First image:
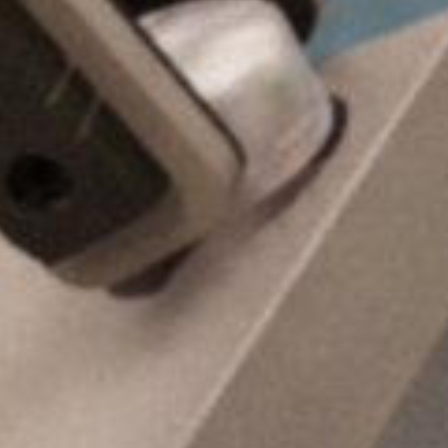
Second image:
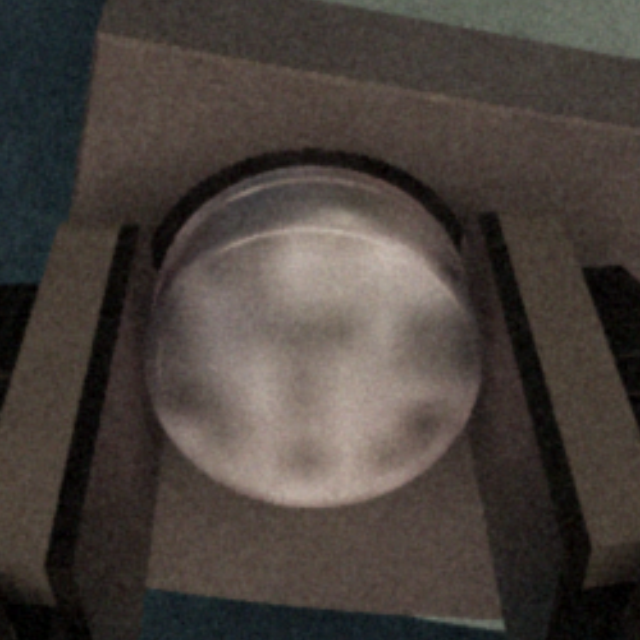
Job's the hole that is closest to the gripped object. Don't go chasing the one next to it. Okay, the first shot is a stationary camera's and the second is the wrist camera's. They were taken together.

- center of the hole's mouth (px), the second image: [309, 290]
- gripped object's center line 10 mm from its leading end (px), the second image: [313, 364]
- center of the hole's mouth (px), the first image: [223, 195]
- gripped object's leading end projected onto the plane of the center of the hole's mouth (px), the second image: [311, 285]
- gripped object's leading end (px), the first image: [203, 164]
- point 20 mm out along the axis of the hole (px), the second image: [316, 443]
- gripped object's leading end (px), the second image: [312, 313]
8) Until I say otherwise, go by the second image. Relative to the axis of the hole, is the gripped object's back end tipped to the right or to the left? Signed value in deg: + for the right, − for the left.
-1
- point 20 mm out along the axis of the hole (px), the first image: [102, 46]
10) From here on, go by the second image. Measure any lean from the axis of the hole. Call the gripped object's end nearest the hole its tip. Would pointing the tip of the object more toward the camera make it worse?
No
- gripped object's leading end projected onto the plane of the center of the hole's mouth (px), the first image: [227, 194]
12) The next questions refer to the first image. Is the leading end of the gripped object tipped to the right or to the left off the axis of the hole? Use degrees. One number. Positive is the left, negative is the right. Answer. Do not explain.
12
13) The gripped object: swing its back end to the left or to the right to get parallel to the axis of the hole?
left
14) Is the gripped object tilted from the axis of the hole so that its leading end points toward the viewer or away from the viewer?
away
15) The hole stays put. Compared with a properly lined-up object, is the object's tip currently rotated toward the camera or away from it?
The tip is rotated 7° away from the camera.
